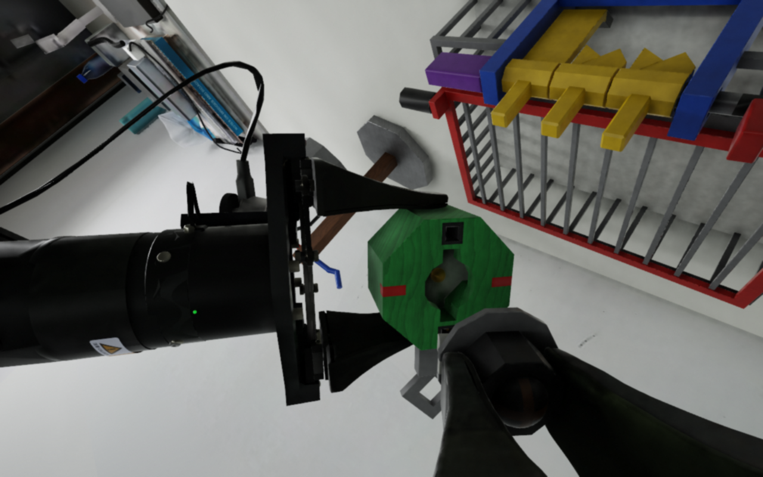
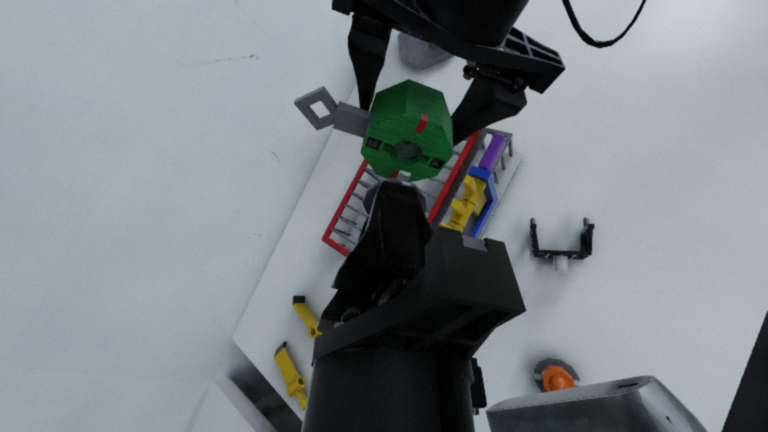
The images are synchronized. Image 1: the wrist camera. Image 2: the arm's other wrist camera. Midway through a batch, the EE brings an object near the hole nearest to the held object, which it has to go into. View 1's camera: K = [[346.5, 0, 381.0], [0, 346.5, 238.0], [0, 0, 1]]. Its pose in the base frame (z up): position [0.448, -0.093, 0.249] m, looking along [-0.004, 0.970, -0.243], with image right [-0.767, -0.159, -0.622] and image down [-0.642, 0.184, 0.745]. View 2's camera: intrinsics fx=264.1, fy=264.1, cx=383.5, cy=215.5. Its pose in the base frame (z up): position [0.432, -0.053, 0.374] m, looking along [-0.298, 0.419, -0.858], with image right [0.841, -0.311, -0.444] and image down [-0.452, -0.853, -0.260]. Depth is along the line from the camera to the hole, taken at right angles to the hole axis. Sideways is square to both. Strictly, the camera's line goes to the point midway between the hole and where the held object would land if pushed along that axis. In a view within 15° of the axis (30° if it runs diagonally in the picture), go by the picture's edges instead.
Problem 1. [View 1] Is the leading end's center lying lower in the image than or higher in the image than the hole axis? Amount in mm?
5.8 mm lower

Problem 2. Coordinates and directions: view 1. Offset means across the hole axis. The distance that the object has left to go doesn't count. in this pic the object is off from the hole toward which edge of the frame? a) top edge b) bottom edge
b

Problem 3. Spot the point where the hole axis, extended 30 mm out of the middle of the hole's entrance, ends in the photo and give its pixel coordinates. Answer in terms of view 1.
x=479, y=314

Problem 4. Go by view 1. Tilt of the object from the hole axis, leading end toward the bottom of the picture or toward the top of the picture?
up

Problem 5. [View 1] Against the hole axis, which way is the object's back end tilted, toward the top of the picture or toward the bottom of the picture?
down

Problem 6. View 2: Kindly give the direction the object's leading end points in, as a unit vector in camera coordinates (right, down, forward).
[0.10, -0.74, 0.66]

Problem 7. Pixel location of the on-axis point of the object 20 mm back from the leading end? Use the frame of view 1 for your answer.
x=503, y=373

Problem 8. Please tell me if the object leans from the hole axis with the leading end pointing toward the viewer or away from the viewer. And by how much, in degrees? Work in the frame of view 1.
4° away

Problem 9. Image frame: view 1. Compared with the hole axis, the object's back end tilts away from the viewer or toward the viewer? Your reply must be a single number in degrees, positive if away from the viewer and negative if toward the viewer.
-4

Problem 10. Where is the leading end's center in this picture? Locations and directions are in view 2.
x=396, y=189

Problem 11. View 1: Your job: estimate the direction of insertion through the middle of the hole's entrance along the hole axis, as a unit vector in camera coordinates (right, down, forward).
[-0.21, -0.24, 0.95]

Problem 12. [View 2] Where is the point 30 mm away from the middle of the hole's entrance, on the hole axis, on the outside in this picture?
x=403, y=184

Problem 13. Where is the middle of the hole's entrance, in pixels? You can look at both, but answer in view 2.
x=405, y=153

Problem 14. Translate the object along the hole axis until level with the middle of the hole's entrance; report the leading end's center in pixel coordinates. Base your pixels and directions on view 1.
x=443, y=297

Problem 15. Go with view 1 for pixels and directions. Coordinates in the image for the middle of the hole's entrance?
x=449, y=286

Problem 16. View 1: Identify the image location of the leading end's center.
x=482, y=338

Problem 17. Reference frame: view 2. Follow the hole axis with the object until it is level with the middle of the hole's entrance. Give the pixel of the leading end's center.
x=400, y=149
